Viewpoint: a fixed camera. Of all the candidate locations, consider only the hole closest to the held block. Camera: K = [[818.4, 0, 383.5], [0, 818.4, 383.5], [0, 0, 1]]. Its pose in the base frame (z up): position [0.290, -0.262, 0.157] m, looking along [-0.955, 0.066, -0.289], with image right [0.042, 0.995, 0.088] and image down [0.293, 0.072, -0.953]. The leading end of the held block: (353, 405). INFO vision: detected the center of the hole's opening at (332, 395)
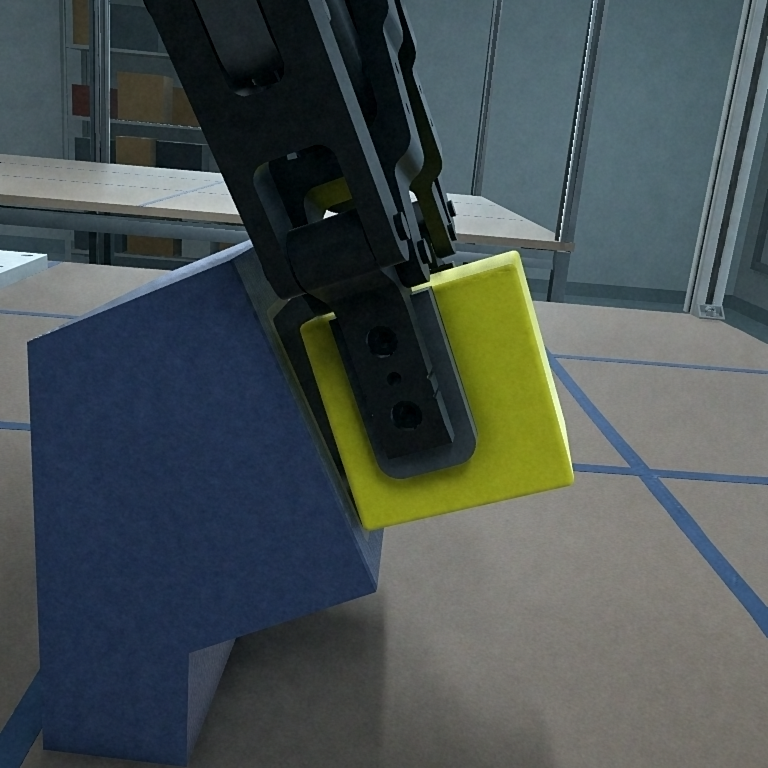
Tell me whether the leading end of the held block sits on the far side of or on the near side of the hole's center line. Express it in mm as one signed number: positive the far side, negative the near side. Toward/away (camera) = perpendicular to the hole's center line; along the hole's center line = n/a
-9.8

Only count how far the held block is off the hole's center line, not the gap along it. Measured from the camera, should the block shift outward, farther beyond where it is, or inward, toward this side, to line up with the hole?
Outward

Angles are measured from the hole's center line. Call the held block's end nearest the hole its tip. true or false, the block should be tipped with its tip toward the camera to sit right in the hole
true

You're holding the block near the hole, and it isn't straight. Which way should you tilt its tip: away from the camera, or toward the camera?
toward

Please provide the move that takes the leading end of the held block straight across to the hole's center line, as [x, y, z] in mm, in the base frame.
[-10.6, 0.1, 1.7]

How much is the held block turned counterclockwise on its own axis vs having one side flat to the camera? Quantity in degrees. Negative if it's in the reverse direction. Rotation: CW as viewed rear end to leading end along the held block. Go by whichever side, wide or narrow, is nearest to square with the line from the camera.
11

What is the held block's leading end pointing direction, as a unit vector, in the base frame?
[-0.18, -0.91, -0.39]

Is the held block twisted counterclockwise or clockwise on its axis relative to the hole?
Clockwise

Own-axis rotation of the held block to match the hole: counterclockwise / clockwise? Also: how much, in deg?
Counterclockwise, 6 degrees

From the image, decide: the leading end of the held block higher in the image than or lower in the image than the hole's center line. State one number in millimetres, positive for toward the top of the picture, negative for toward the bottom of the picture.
-4.5

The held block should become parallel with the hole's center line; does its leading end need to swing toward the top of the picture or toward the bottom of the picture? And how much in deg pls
Down, 5 degrees

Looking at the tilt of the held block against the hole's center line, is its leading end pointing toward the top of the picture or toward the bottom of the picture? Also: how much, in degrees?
Up, 5 degrees

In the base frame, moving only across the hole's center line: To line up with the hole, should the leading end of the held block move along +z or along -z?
+z

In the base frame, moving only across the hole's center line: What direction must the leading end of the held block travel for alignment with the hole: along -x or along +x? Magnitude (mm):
-x, 10.6 mm

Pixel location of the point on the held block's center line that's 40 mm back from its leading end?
(507, 365)

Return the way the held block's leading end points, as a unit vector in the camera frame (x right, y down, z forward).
[-0.94, 0.25, 0.22]

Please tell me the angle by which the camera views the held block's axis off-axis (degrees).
75 degrees

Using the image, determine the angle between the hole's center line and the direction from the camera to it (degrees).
78 degrees

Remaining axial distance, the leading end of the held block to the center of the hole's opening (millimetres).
6.1 mm

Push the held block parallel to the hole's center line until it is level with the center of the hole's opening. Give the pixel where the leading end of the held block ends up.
(331, 413)
